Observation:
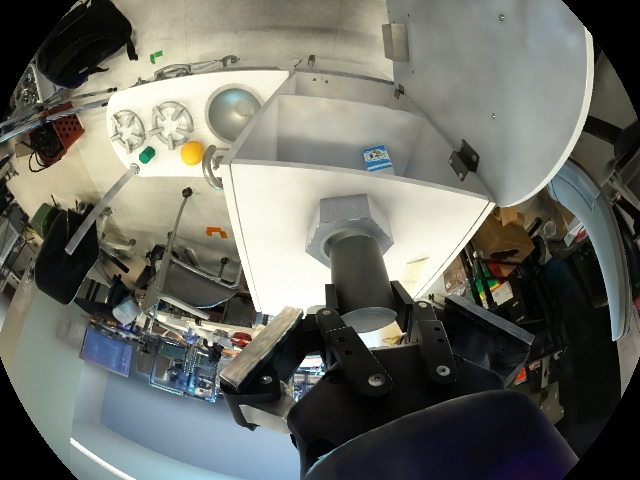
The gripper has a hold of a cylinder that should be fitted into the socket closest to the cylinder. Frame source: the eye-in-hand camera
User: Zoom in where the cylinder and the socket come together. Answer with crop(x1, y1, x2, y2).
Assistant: crop(230, 210, 410, 390)
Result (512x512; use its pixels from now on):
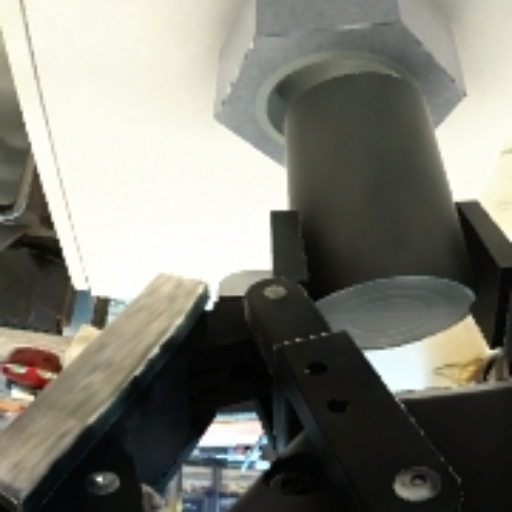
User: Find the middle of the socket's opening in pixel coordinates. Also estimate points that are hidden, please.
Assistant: [339, 108]
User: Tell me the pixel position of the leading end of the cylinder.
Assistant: [355, 120]
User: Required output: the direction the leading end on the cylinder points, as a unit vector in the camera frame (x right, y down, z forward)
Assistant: [-0.04, -0.72, 0.69]
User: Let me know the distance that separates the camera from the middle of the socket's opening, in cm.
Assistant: 20.1 cm
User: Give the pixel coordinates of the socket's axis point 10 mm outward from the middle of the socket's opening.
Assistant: [341, 135]
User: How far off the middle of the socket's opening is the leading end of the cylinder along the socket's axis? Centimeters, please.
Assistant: 0.68 cm
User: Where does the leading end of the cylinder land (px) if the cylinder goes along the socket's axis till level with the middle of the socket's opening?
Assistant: [354, 102]
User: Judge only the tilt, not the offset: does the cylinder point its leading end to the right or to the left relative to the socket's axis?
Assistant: left
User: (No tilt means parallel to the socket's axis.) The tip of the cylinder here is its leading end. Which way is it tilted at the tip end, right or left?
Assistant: left
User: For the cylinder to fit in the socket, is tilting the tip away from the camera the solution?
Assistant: No
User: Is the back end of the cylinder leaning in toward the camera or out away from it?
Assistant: toward
